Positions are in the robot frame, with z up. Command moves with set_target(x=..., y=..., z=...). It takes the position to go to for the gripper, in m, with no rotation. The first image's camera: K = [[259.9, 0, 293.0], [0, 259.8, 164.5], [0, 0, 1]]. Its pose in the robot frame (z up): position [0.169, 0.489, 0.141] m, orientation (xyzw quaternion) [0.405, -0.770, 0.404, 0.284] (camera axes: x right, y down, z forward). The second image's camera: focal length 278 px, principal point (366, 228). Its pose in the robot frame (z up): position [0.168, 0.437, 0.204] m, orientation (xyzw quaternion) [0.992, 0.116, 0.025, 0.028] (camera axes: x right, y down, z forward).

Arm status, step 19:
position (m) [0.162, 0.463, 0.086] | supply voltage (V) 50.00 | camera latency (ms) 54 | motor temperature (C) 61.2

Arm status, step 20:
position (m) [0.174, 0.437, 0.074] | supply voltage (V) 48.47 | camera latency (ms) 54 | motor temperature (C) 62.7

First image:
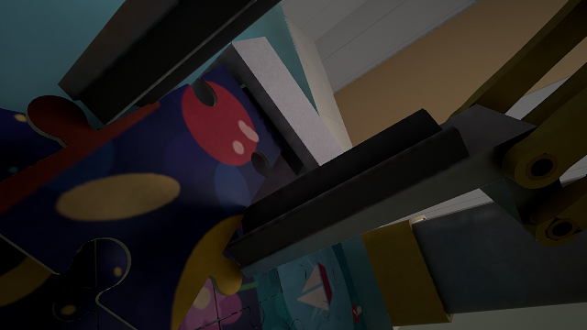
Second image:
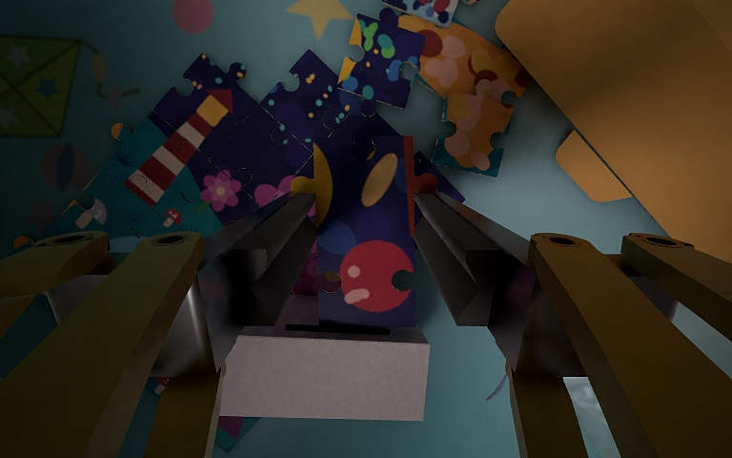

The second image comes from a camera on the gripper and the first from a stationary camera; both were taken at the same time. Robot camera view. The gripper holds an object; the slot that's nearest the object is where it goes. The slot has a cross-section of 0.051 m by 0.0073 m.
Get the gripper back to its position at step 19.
set_target(x=0.162, y=0.463, z=0.086)

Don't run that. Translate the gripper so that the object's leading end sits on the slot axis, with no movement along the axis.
set_target(x=0.161, y=0.435, z=0.073)

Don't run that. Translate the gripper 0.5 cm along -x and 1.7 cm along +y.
set_target(x=0.169, y=0.454, z=0.074)
